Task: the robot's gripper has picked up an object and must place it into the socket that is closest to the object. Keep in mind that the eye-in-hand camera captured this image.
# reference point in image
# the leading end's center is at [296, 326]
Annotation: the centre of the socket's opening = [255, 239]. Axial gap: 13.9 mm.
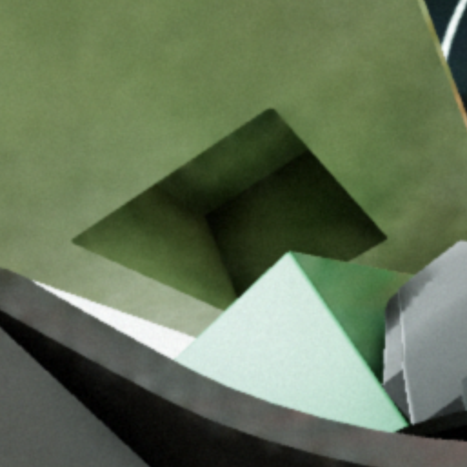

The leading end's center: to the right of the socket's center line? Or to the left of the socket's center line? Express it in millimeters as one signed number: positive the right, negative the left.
0.5
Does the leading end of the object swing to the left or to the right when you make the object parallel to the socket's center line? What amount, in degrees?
Right, 10°
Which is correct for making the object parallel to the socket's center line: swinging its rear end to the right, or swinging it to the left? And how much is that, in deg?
Left, 10°
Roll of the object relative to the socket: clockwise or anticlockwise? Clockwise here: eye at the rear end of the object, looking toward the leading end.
Anticlockwise
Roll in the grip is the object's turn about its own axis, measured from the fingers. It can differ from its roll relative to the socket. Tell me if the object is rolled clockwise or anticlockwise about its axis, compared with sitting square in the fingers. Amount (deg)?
Anticlockwise, 7°
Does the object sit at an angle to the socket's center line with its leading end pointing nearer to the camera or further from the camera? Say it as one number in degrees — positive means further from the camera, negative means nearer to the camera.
-5
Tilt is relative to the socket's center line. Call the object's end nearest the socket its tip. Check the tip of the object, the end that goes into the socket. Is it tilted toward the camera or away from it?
Toward the camera
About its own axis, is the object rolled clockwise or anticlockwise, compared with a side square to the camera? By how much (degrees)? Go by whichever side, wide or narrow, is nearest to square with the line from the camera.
Anticlockwise, 25°
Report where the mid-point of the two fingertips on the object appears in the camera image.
[363, 413]
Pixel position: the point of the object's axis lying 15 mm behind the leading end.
[359, 420]
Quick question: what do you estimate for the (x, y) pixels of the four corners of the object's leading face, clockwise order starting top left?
[130, 397], [288, 247], [420, 274], [300, 373]
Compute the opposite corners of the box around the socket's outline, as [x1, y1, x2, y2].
[68, 106, 388, 321]
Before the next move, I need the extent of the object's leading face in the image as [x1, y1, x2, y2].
[130, 247, 420, 397]
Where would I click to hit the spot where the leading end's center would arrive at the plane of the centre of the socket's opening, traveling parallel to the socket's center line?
[259, 239]
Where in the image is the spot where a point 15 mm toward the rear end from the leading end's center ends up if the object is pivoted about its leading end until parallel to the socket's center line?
[339, 429]
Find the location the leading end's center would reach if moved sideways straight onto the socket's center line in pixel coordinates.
[292, 327]
